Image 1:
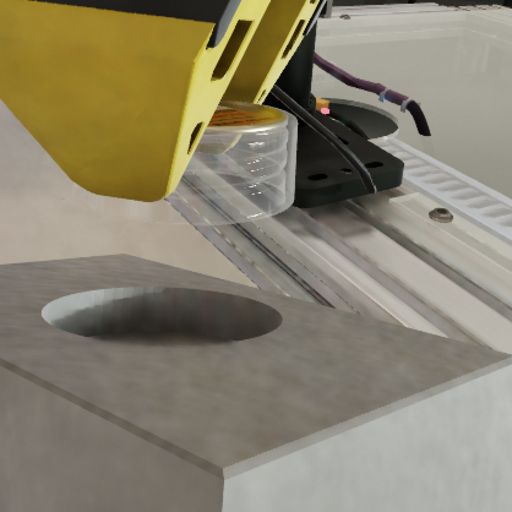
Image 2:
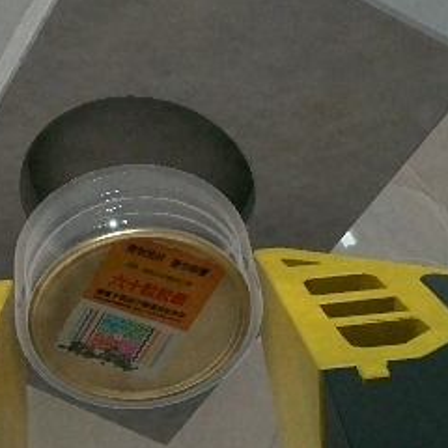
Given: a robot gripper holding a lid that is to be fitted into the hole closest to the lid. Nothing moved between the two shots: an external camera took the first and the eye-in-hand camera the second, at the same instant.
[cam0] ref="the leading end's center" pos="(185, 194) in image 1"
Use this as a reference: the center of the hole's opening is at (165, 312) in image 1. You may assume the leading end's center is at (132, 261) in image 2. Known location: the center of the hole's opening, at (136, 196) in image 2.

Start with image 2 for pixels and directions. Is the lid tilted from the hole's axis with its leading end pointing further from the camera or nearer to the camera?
Further

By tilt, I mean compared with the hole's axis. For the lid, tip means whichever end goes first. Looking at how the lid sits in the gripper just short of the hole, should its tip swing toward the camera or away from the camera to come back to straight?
Its tip should swing 3° toward the camera.

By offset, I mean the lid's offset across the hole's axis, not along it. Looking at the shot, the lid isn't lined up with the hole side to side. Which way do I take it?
Left

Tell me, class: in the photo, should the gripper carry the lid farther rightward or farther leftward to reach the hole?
It should carry it farther leftward.

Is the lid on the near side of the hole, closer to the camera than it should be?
Yes

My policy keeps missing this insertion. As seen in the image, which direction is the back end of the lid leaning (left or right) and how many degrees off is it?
Right, 9 degrees

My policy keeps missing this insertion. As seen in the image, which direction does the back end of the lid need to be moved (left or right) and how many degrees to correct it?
Left, 9 degrees
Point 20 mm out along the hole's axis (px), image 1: (173, 201)
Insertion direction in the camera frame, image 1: [-0.07, 1.00, -0.02]
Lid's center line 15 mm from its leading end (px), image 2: (140, 321)
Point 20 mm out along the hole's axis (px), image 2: (126, 267)
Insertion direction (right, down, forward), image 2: [0.11, -0.57, 0.82]
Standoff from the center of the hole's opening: 22 mm
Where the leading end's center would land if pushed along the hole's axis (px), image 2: (142, 184)
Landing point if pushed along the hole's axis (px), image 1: (177, 315)

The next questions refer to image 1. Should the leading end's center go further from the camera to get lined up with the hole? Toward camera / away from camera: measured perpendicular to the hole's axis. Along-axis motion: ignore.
Yes

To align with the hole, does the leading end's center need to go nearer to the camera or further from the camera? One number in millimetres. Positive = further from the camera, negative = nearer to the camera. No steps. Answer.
2
